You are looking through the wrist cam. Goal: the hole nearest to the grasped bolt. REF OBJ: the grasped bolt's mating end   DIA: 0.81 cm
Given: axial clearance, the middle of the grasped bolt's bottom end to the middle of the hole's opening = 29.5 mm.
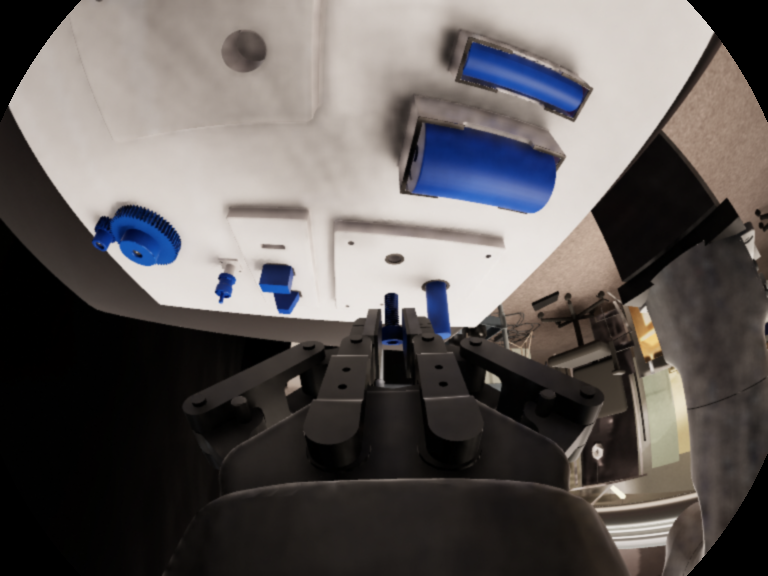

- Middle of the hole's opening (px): (394, 259)
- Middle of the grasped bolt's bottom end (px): (391, 295)
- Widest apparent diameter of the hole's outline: 14 px
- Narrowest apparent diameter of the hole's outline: 8 px
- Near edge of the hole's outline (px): (394, 255)
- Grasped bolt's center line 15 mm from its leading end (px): (391, 319)
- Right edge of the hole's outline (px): (401, 259)
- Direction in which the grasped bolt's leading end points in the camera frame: [-0.01, -0.90, 0.44]
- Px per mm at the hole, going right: 1.5
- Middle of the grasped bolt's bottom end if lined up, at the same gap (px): (395, 299)
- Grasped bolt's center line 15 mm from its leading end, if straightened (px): (391, 319)
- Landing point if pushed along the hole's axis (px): (390, 253)

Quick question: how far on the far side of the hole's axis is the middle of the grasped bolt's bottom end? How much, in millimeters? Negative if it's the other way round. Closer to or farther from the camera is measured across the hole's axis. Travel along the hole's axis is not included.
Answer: -6

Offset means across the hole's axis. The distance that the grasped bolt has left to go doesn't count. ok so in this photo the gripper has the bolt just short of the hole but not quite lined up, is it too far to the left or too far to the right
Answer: too far to the left

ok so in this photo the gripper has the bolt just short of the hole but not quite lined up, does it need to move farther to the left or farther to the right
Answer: farther to the right
